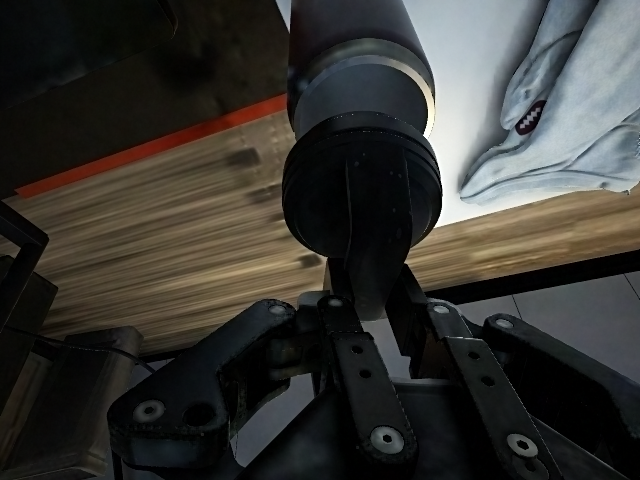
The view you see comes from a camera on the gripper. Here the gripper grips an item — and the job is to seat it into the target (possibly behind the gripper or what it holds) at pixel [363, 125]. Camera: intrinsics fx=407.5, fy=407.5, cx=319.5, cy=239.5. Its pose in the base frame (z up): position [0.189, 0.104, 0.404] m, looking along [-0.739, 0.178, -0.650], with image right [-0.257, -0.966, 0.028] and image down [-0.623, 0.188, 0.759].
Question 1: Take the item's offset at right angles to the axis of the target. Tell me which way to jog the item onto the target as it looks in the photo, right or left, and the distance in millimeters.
Right, 6 millimeters
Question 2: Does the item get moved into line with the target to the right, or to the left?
right
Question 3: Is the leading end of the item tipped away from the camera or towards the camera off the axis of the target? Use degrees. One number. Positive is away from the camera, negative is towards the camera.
-1
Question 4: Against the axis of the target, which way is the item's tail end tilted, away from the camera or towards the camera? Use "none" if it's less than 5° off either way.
none
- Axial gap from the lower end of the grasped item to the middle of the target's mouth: 28 mm
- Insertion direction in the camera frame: [-0.03, -0.76, 0.65]
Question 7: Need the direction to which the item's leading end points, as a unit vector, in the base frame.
[0.01, -0.04, -1.00]
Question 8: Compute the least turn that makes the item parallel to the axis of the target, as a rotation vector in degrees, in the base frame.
[2, 0, 0]
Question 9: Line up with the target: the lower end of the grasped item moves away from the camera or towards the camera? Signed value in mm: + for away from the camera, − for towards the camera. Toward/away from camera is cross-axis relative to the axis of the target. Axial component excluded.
-6
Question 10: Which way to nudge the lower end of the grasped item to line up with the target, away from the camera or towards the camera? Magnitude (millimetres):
Towards, 6 mm
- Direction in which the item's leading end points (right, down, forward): [0.01, -0.77, 0.64]
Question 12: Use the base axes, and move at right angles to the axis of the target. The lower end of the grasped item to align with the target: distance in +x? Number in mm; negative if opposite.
6
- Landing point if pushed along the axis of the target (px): (354, 137)
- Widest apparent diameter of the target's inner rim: 130 px
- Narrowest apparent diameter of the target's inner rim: 109 px
